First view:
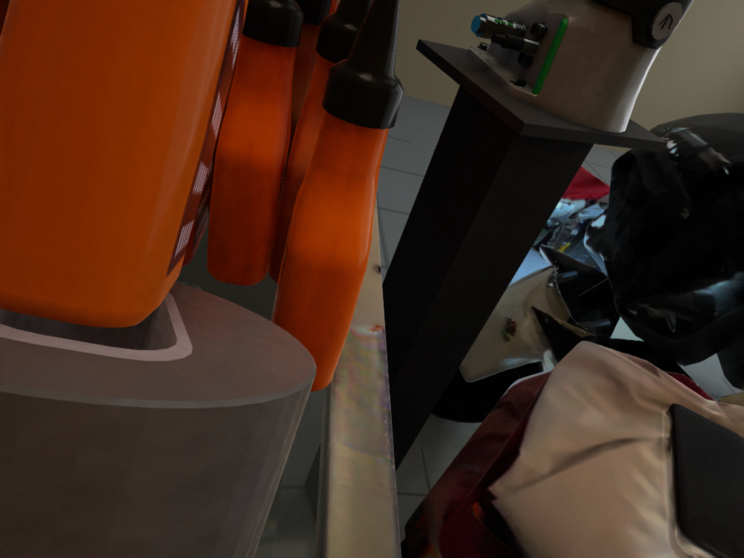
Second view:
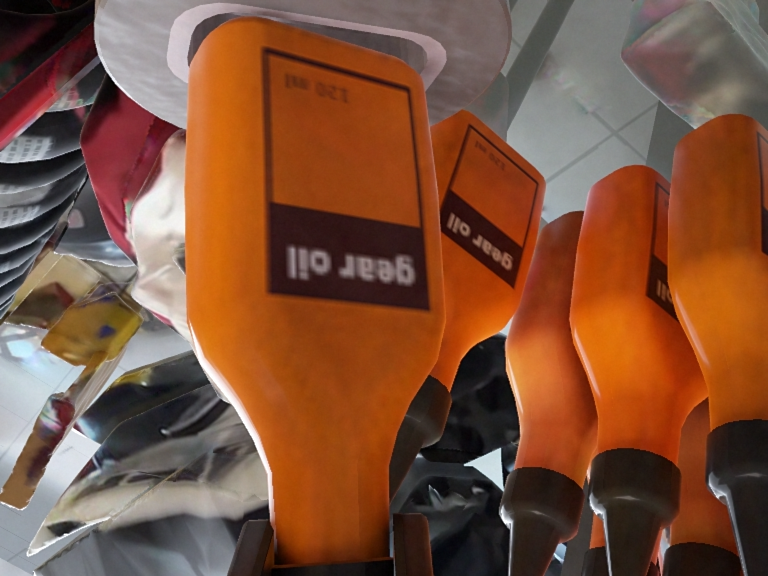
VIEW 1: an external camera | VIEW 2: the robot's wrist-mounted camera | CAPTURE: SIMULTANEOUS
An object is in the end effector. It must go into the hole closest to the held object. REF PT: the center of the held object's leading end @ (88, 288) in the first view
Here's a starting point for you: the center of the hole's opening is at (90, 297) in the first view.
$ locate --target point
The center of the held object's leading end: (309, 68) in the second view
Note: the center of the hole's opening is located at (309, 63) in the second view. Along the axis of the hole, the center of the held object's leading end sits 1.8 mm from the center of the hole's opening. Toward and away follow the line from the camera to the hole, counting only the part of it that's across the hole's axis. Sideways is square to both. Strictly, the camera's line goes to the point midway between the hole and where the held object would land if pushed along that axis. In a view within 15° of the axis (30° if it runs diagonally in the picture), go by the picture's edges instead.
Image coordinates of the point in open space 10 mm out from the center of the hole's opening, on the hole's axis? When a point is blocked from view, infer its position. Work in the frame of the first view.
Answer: (104, 252)

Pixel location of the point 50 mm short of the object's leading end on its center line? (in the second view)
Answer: (318, 255)

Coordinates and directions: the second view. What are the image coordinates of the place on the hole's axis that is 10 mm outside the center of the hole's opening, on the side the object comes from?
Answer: (310, 98)

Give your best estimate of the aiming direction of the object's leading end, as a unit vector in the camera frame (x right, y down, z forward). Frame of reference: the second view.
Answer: [-0.07, -0.94, 0.32]

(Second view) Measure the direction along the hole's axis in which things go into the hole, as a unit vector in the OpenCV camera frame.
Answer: [-0.06, -0.96, 0.27]

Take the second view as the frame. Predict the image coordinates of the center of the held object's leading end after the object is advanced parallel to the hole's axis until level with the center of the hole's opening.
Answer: (309, 61)

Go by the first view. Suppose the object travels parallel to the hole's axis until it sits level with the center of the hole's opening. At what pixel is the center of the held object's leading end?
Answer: (86, 297)

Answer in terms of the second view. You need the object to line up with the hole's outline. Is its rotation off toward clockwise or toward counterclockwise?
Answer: It's off toward clockwise.

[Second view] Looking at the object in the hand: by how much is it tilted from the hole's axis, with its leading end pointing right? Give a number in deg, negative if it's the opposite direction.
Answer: 0

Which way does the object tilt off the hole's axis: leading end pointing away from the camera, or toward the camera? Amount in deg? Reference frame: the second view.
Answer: Away, 3°

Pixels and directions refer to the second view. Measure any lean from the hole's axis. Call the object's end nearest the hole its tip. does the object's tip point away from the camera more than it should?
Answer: yes

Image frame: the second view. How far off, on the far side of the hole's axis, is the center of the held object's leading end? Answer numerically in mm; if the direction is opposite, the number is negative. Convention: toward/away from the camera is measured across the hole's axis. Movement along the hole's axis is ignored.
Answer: -1
